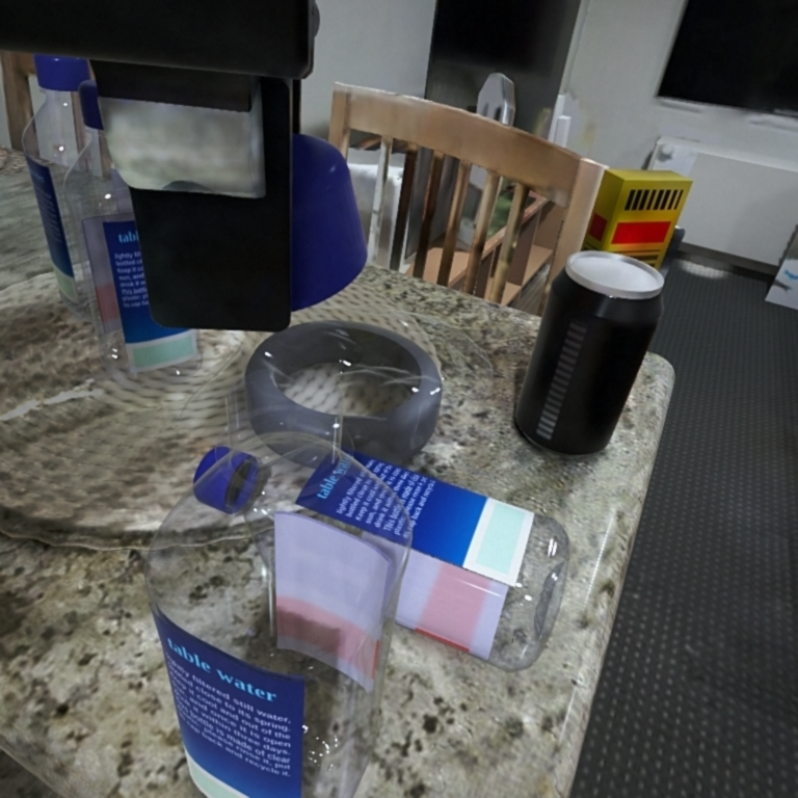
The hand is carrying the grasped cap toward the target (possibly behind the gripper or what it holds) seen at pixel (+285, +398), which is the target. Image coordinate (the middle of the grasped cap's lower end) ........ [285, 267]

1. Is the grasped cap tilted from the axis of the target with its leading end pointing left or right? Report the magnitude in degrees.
Right, 15.5 deg
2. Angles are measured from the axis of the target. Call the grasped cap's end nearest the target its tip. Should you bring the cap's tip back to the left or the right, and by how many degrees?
The left, 15.5°
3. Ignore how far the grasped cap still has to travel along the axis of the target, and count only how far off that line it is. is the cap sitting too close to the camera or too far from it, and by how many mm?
too close to the camera, 1.5 mm
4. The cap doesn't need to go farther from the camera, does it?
Yes, it does.
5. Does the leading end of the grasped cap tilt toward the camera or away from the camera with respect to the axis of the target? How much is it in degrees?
Away, 5.7 deg
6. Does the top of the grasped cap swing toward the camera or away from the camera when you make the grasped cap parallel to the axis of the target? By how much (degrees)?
Away, 5.7 deg
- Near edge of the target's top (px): [285, 435]
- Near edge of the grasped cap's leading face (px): [288, 314]
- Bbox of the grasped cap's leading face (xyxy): [203, 225, 368, 318]
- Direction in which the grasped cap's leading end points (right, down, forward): [0.14, 0.71, 0.69]
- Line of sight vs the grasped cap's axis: 61.1 deg
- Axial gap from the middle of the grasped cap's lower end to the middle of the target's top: 31.5 mm
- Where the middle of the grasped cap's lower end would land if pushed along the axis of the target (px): [286, 402]
